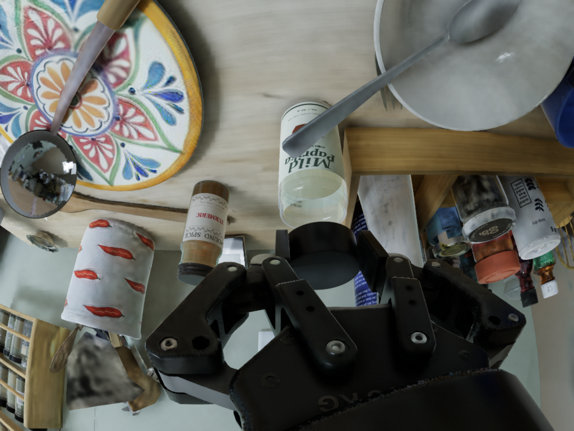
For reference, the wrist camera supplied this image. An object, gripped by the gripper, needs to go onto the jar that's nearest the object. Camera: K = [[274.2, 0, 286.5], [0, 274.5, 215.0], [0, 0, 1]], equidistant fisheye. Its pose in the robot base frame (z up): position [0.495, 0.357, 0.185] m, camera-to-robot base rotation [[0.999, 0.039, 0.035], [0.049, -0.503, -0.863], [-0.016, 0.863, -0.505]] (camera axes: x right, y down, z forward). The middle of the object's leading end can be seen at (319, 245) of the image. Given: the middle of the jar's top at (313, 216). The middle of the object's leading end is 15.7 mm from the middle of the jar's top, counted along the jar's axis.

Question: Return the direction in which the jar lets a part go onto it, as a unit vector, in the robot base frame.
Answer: [0.00, 0.00, -1.00]

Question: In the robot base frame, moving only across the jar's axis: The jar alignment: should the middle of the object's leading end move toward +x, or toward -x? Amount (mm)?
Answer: -x, 5 mm

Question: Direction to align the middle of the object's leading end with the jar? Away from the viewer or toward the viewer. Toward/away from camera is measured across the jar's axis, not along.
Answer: Toward

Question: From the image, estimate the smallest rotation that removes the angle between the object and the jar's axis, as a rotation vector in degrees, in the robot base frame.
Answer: [12, -2, 0]

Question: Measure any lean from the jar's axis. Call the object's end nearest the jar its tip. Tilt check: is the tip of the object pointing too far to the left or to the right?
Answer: left

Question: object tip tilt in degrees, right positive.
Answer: -4

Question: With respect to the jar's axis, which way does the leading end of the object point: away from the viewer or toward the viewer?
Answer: Away

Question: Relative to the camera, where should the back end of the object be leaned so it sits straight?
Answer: Away from the camera

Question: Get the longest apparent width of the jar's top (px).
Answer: 68 px

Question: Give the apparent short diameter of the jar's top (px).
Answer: 34 px

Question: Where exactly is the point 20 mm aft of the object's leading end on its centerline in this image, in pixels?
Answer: (322, 271)

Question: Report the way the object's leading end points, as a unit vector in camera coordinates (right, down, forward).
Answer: [-0.02, -0.74, 0.67]

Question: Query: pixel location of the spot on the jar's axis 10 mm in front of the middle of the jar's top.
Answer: (314, 229)

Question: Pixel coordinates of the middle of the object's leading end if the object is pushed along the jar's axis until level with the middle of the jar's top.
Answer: (318, 224)

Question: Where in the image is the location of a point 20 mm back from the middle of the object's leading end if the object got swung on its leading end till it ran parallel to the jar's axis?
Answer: (320, 274)
